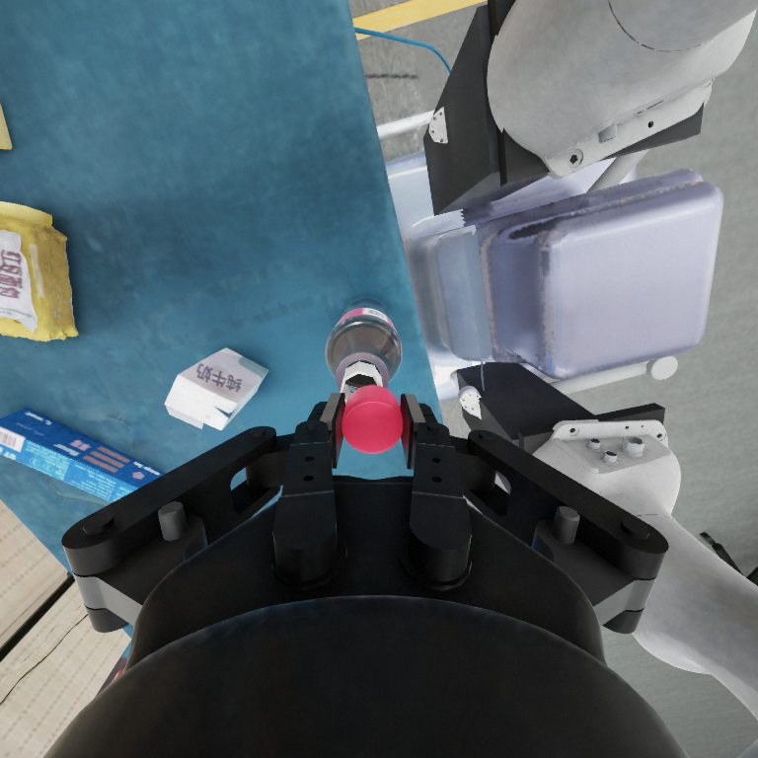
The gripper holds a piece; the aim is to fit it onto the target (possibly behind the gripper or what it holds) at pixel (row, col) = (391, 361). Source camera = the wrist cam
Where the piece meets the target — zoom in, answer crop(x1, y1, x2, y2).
crop(320, 330, 440, 450)
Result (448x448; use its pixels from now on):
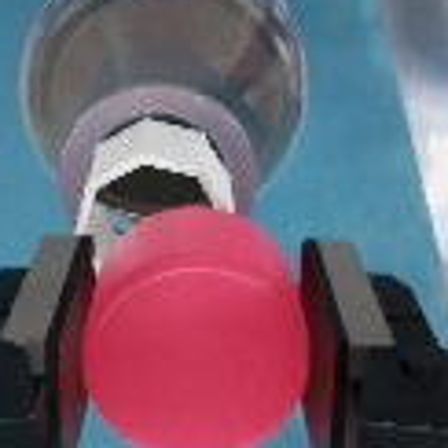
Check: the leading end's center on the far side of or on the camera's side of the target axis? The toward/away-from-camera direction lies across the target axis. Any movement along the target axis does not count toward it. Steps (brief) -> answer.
Leading end at (196, 303), target at (153, 229)
Gap along the axis ≈ 11.6 mm
Pushed straight on, it lands at (195, 270)
Its miss has a component of 39.0 px away from the camera
Scale that way ≈ 5.88 px/mm
Offset = 39.0 / 5.88 = 6.6 mm
Final answer: Far side
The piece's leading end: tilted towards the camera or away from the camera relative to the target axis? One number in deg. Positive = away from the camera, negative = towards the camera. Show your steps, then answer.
Leading end at (196, 303)
20 mm back along its center line: (196, 364)
If it were straight, that would be at (196, 373)
The difference has a component of 9.0 px towards the camera
At about 6.73 px/mm, that's 9.0 / 6.73 = 1.3 mm
Its tail end leans asin(1.3 / 20) = 4° that way, so its leading end points away from the camera
Final answer: 4
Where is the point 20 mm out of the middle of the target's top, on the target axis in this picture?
(149, 287)
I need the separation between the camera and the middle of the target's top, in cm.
17.4 cm
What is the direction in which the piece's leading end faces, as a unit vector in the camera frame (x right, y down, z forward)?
[-0.02, -0.29, 0.96]
